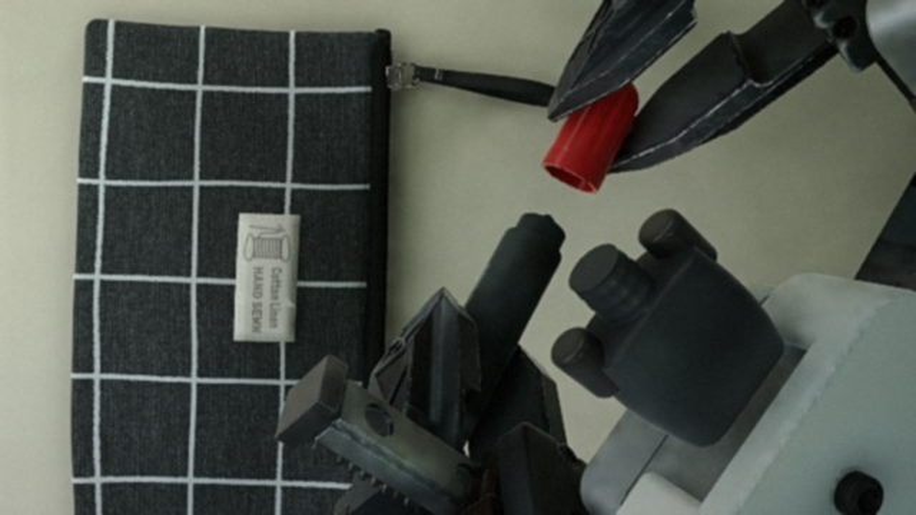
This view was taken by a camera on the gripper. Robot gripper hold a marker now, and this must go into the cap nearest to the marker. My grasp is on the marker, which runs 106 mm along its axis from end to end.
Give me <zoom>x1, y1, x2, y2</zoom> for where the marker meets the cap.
<zoom>400, 140, 630, 370</zoom>
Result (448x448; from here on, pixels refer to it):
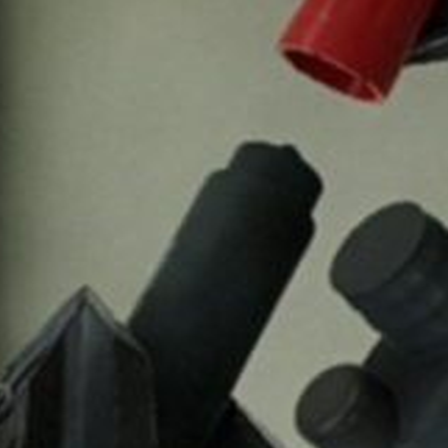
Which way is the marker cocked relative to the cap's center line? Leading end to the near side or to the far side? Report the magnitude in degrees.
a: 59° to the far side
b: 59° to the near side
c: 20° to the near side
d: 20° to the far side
d
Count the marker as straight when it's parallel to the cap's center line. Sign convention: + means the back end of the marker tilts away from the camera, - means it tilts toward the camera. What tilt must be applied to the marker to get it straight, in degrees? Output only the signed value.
+20
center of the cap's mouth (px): [329, 74]
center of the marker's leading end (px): [292, 146]
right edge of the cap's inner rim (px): [377, 98]
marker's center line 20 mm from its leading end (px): [237, 247]
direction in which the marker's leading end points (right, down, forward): [0.47, -0.79, 0.39]
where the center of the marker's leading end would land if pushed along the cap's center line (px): [329, 75]
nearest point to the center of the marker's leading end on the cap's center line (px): [292, 145]
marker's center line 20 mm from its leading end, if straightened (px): [233, 257]
